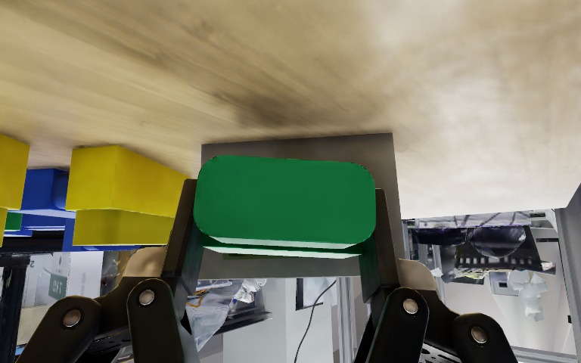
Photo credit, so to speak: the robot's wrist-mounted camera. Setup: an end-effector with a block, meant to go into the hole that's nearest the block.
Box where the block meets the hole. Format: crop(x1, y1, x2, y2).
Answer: crop(180, 130, 390, 340)
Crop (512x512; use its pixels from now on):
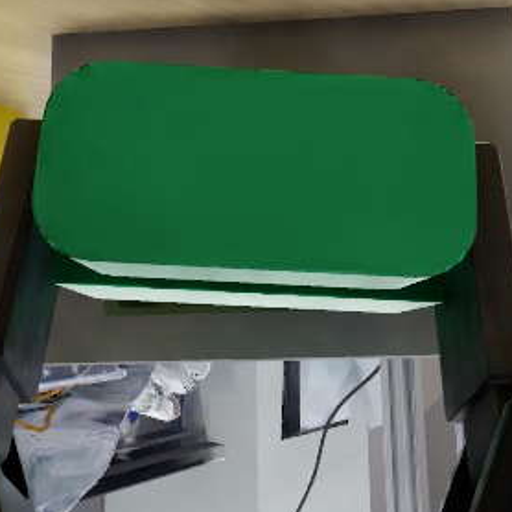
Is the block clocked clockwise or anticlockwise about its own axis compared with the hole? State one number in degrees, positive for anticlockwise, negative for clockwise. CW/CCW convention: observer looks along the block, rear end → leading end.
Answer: -4.3
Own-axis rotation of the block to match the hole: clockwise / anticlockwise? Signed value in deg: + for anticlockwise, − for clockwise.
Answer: 4.3
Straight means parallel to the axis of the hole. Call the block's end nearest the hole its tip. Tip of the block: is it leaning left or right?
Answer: Left.
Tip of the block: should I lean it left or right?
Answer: Right.
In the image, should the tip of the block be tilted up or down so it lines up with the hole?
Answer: up
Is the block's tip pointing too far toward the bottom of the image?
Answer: Yes
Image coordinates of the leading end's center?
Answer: (250, 229)
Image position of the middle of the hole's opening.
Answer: (254, 232)
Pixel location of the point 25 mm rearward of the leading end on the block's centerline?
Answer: (253, 208)
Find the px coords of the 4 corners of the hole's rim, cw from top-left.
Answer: (119, 169), (390, 157), (400, 300), (118, 308)
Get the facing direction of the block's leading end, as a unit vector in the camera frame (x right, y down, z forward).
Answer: [-0.04, 0.29, 0.96]
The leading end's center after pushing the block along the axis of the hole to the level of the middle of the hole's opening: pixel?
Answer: (257, 233)
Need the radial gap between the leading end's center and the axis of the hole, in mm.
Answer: 0.6
